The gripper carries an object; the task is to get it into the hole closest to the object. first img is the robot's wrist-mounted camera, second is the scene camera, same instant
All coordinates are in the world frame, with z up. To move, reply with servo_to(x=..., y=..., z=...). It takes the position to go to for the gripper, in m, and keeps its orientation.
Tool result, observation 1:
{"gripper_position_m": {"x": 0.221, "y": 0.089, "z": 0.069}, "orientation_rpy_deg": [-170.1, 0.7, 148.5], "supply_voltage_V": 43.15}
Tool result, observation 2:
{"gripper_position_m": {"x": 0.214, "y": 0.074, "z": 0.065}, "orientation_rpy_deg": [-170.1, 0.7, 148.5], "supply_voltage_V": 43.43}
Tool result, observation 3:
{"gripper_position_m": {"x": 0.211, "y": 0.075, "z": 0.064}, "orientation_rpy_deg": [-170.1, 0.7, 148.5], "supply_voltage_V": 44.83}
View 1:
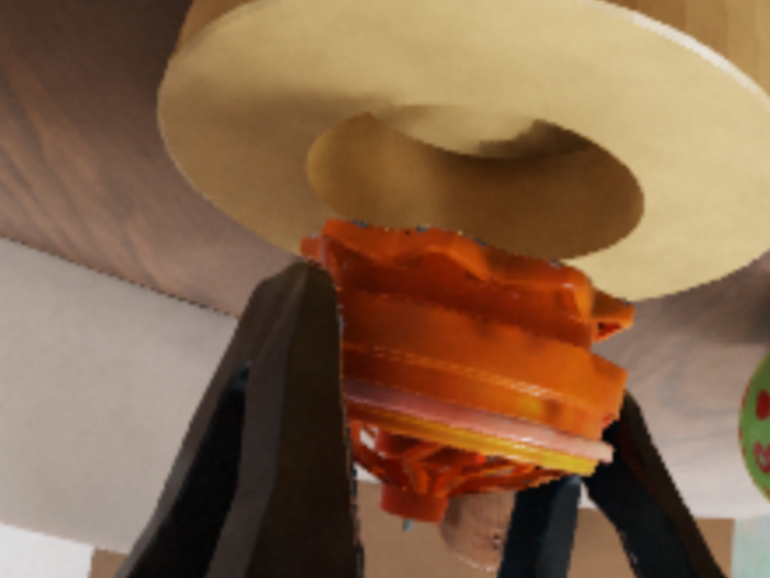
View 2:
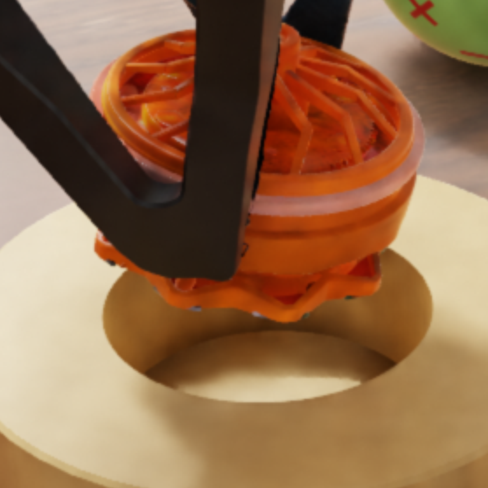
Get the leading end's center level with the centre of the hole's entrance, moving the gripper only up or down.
servo_to(x=0.211, y=0.075, z=0.049)
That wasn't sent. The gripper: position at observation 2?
{"x": 0.214, "y": 0.074, "z": 0.065}
